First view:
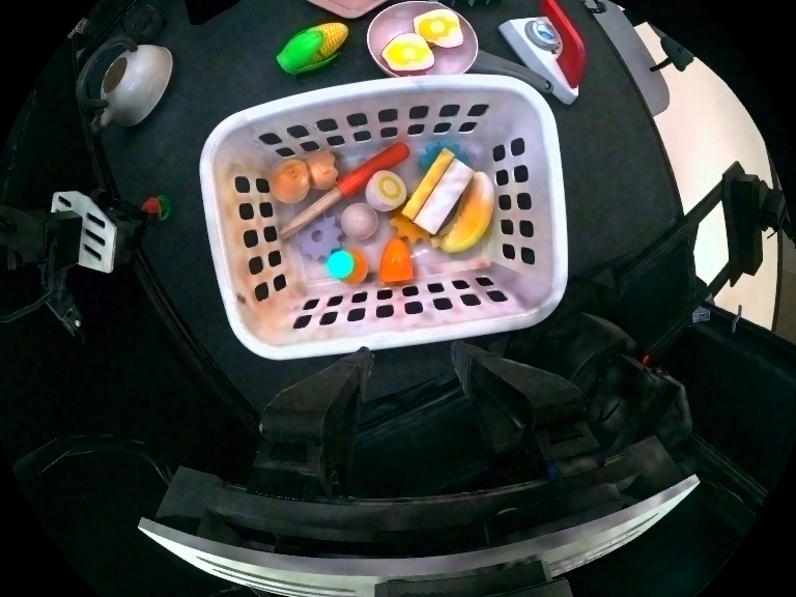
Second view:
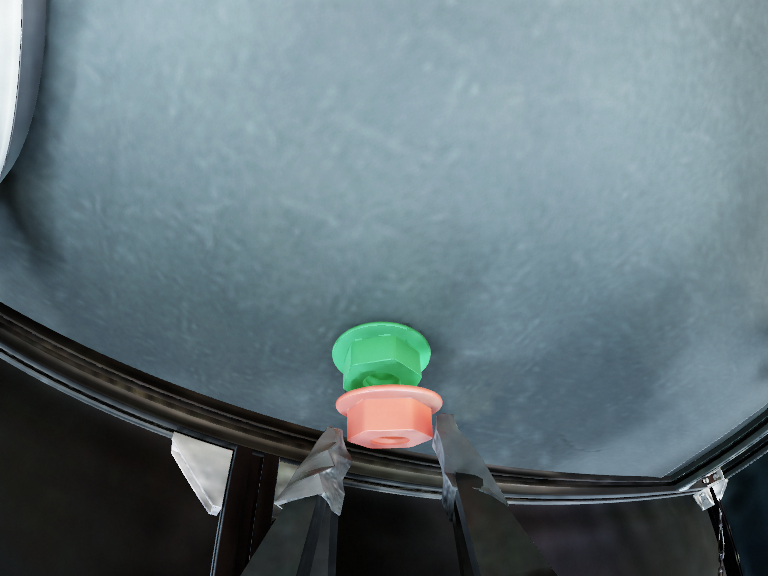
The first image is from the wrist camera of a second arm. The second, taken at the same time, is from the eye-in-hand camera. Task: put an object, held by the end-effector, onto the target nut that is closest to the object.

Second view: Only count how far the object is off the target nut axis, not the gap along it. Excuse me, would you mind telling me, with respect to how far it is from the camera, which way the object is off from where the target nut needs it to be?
Too far from the camera
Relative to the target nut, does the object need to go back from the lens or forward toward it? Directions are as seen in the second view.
Forward toward the lens, 2 mm.
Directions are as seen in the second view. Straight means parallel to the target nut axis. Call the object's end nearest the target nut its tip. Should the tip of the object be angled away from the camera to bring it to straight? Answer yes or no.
yes
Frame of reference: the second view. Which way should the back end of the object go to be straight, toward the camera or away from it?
Toward the camera, by 12°.
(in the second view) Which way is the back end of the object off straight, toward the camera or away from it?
Away from the camera, by 12°.
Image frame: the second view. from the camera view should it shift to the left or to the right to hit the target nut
to the left
